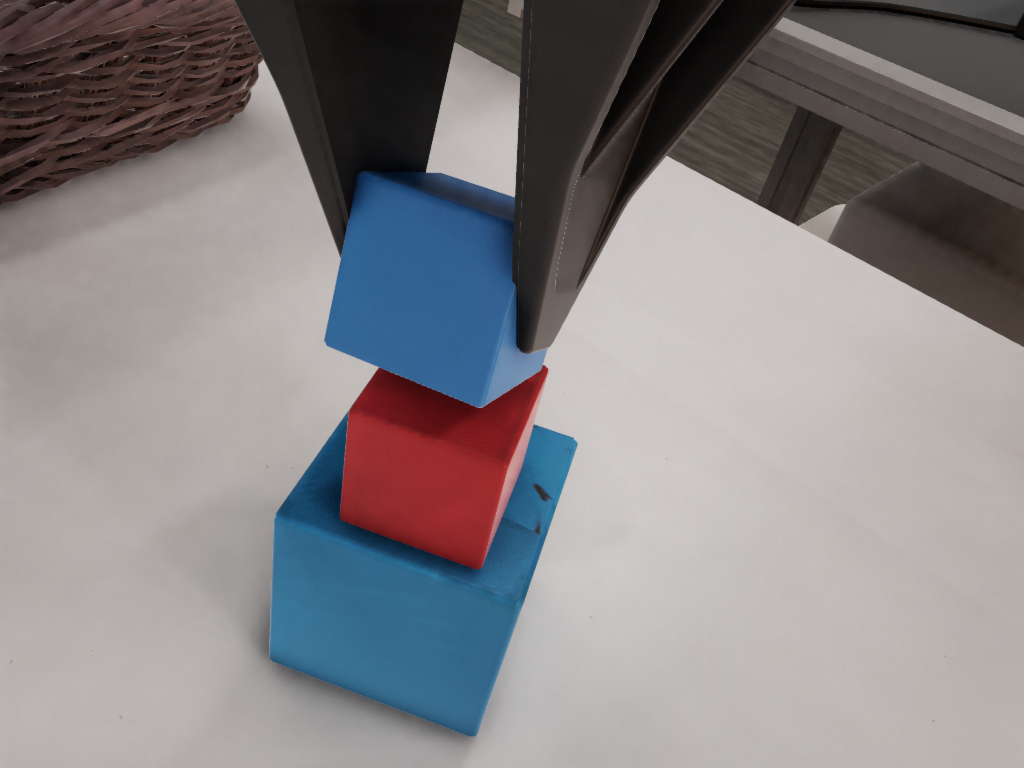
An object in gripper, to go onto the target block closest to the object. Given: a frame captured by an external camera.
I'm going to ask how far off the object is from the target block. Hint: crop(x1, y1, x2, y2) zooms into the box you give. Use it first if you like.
crop(240, 100, 710, 570)
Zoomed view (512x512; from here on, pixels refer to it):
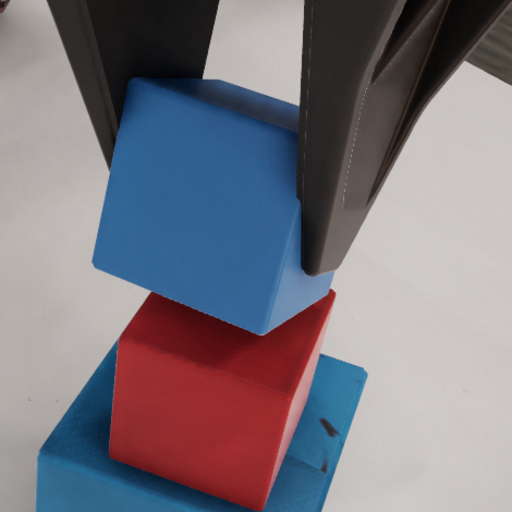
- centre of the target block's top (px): (234, 311)
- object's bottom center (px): (216, 282)
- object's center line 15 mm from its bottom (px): (239, 193)
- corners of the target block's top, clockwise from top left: (186, 237), (339, 289), (292, 400), (115, 338)
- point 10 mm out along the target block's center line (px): (244, 264)
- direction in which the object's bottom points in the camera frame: [-0.27, 0.91, 0.32]
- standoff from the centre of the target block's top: 6.0 mm
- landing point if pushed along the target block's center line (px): (211, 311)
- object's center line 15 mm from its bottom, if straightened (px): (230, 205)

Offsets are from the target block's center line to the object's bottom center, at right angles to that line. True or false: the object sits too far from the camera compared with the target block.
False

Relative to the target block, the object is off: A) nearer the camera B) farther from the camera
A

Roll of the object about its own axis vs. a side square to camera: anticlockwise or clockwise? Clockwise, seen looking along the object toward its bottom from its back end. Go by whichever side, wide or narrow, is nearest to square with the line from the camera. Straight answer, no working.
clockwise

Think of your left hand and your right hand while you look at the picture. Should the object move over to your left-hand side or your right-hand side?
It should move over to the right-hand side.

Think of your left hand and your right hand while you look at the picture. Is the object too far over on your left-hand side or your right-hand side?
It's too far over on the left-hand side.

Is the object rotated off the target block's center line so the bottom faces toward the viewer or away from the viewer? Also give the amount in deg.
toward, 20 degrees

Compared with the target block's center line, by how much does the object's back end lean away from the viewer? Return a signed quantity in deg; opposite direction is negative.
+20

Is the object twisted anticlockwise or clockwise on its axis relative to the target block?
clockwise

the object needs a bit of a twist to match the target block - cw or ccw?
ccw
